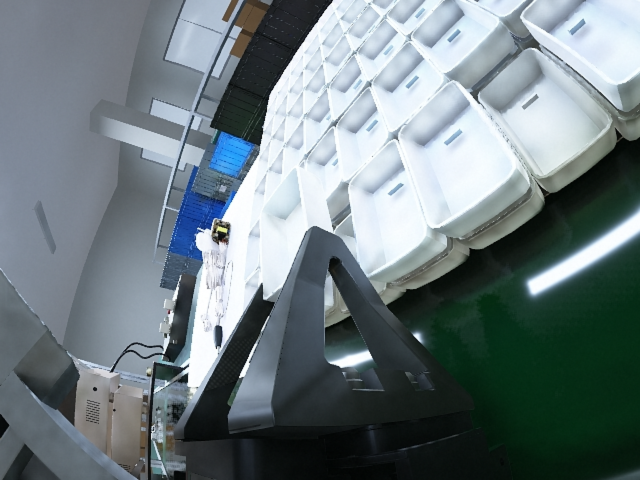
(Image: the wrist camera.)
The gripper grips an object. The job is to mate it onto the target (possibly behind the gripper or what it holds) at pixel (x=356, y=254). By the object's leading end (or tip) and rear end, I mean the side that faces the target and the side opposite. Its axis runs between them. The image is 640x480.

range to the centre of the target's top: 16.4 cm
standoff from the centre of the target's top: 32 mm
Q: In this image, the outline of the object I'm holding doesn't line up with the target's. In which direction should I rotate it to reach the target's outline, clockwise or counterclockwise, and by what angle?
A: Clockwise, 8°.
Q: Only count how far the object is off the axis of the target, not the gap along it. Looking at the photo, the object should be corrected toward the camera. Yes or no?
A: No
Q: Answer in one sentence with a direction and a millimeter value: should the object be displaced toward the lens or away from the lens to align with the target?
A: It should be displaced 5 mm away from the lens.
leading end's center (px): [310, 239]
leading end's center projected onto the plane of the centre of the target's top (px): [361, 255]
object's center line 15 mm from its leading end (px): [284, 230]
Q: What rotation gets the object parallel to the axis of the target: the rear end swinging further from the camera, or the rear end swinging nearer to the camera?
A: further
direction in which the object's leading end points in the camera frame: [0.80, 0.29, 0.53]
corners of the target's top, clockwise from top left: [332, 229], [371, 193], [389, 291], [339, 317]
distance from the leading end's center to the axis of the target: 5 mm
